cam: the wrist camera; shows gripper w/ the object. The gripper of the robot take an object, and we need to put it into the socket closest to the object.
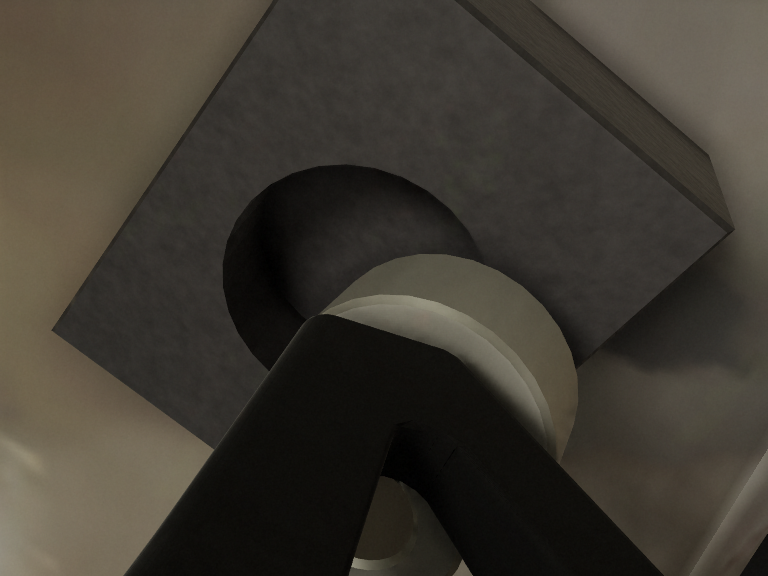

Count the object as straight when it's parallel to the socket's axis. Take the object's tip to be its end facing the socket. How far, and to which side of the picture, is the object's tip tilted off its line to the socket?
10° to the right
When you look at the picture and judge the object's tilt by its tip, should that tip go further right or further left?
The tip should go further left.
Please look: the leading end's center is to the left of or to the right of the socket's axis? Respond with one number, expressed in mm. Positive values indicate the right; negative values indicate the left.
+13.4
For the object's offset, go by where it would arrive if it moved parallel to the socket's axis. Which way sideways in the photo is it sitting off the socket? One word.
right
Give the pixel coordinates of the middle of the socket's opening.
(353, 295)
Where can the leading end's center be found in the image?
(444, 379)
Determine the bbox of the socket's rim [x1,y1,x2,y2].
[222, 165, 490, 410]
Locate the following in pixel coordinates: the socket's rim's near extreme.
(395, 174)
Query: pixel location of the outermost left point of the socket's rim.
(225, 247)
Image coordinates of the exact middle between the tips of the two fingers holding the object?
(327, 428)
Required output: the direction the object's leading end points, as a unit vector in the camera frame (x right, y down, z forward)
[0.36, -0.36, 0.86]
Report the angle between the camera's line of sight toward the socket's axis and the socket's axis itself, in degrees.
30 degrees
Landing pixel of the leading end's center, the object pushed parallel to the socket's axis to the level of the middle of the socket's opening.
(458, 324)
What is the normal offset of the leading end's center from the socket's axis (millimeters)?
13.5 mm
